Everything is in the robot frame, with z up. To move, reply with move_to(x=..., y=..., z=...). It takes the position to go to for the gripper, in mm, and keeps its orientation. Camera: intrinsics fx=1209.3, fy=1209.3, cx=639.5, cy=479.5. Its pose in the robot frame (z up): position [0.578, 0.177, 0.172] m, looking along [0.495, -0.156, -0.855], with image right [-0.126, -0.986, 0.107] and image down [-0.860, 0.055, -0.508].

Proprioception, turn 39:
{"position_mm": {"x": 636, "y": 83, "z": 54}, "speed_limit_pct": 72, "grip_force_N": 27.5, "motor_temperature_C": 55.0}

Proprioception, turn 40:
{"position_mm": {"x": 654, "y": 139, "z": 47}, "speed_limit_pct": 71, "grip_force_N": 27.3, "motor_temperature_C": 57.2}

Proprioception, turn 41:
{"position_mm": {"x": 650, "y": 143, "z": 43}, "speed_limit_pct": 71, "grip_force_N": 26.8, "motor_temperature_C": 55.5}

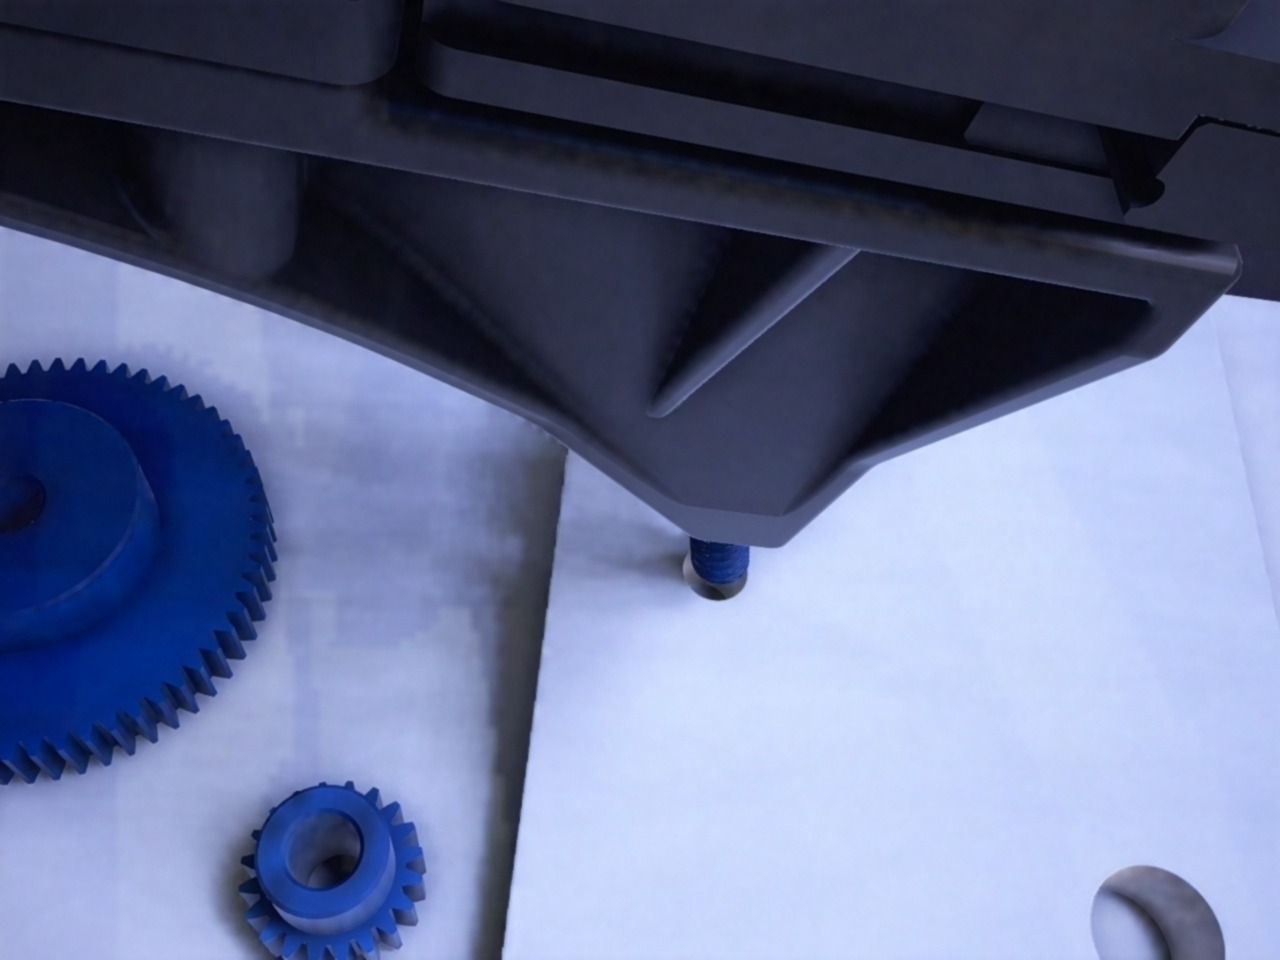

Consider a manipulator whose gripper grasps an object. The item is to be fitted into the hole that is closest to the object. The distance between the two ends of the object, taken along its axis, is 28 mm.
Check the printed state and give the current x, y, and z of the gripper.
{"x": 650, "y": 143, "z": 43}
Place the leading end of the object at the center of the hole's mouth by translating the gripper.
move_to(x=650, y=143, z=40)
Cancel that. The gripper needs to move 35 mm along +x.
move_to(x=685, y=143, z=43)
